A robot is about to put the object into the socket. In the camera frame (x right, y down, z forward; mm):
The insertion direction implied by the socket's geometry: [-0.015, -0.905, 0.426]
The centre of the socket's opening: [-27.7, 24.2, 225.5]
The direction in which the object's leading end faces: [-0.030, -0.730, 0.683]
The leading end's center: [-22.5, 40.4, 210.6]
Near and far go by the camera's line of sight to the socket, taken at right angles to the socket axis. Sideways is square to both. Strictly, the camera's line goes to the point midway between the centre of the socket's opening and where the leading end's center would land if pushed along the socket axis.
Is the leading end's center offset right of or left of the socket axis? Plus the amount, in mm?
4.2 mm right

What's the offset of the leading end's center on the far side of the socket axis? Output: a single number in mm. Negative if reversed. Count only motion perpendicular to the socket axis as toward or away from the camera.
-7.0

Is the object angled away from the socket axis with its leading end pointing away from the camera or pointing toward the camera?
away

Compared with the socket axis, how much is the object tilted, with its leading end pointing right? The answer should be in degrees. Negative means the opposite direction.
1.1
